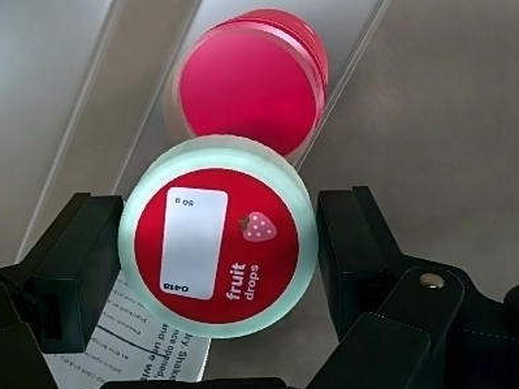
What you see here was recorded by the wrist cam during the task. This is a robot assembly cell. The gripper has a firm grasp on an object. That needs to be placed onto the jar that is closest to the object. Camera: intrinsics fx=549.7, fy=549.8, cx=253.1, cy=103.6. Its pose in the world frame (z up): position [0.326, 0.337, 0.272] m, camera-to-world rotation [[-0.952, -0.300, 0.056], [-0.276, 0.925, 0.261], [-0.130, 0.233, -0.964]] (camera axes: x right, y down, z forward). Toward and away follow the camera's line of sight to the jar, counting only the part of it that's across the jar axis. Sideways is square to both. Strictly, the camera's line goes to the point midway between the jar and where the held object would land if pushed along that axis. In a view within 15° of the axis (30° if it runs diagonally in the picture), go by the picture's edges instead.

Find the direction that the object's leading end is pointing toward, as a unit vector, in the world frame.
[0.10, 0.11, -0.99]

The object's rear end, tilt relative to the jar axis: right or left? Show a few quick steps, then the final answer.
Leading end at (221, 223)
10 mm back along its center line: (219, 237)
If it were straight, that would be at (215, 239)
The difference has a component of 2.8 px right
At about 3.53 px/mm, that's 2.8 / 3.53 = 0.8 mm
Its rear end leans asin(0.8 / 10) = 5° that way, so its leading end points left
So: Right

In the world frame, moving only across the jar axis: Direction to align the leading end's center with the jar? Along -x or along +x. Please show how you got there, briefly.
Move right ≈ -10.8 mm, along [-0.99, 0.16, 0.00]
Move farther from the camera ≈ -31.0 mm, along [0.16, 0.99, 0.00]
x: -10.8 × -0.99 + -31.0 × 0.16 = 5.7 mm
So: +x

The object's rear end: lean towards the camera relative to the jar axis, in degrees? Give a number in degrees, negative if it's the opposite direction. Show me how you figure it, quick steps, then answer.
Leading end at (221, 223)
10 mm back along its center line: (219, 237)
If it were straight, that would be at (215, 239)
The difference has a component of 3.9 px closer to the camera
At about 3.17 px/mm, that's 3.9 / 3.17 = 1.2 mm
Its rear end leans asin(1.2 / 10) = 7° that way, so its leading end points farther from the camera
So: 7

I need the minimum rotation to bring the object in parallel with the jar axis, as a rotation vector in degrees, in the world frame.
[-6, 6, 0]

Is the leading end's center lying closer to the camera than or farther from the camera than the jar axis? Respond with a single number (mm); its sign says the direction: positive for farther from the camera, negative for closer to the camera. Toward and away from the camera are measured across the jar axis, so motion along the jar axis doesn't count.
31.0

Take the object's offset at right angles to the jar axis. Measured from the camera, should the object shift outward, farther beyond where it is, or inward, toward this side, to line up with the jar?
Inward
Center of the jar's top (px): (237, 111)
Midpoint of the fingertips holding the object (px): (222, 209)
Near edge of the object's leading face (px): (261, 143)
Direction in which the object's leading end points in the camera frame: [0.00, -0.16, 0.99]
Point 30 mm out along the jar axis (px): (219, 140)
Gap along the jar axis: 9.5 mm
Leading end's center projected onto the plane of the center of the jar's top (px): (227, 210)
